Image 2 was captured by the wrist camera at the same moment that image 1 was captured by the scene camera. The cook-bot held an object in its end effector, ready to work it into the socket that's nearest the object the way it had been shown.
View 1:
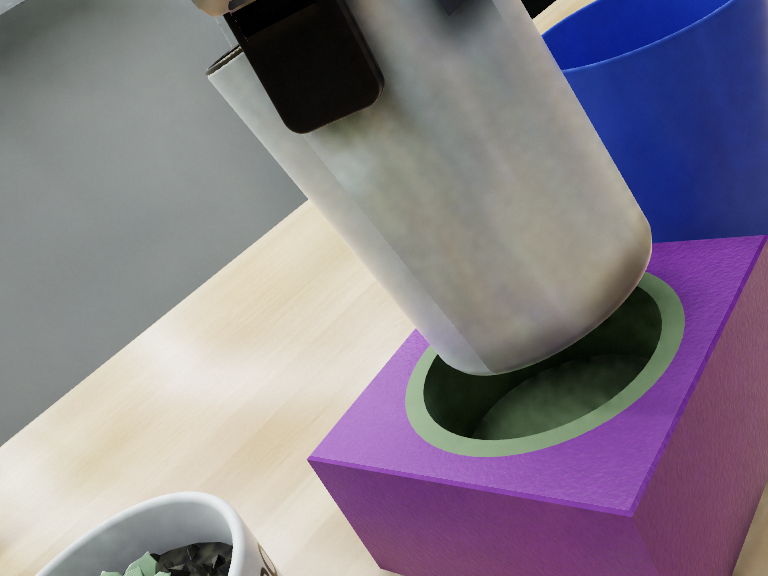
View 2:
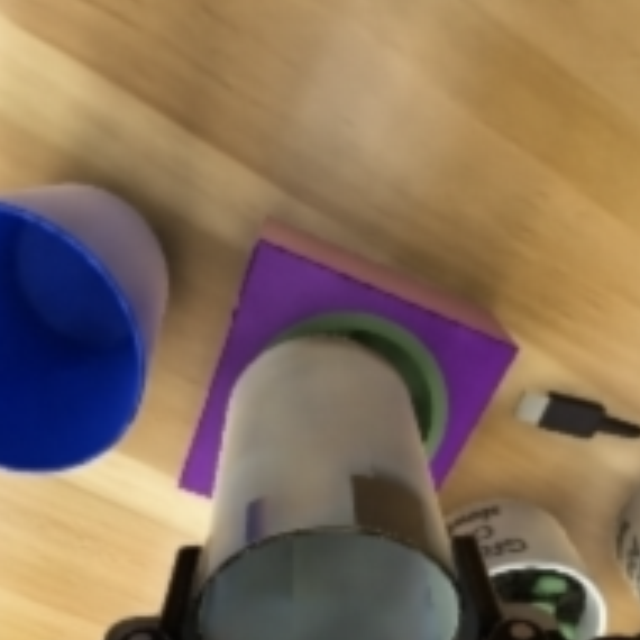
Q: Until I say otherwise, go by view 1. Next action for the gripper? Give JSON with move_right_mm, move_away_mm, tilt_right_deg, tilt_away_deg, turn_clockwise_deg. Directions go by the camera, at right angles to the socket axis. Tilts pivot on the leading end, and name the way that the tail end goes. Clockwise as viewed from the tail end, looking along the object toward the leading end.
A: {"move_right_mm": -8.4, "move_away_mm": -6.8, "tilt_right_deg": 9, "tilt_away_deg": -3, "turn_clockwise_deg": 0}
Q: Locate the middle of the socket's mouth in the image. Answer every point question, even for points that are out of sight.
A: [536, 350]
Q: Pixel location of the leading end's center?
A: [545, 295]
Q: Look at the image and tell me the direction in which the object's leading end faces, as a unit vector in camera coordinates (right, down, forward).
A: [0.58, 0.74, 0.34]
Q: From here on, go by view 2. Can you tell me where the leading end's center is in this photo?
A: [319, 416]
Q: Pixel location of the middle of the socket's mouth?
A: [343, 418]
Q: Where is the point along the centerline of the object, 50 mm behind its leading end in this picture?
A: [323, 506]
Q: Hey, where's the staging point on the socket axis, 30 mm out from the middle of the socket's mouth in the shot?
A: [347, 454]
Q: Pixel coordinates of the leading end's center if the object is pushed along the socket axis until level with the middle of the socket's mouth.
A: [318, 404]
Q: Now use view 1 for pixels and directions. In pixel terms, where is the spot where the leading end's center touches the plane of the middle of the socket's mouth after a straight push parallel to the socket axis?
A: [559, 326]
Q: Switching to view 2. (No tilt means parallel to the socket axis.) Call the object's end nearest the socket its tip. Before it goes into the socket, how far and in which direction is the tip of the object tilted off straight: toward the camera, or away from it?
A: 10° toward the camera
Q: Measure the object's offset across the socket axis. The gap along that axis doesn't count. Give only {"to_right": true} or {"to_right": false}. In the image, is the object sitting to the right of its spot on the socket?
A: {"to_right": false}
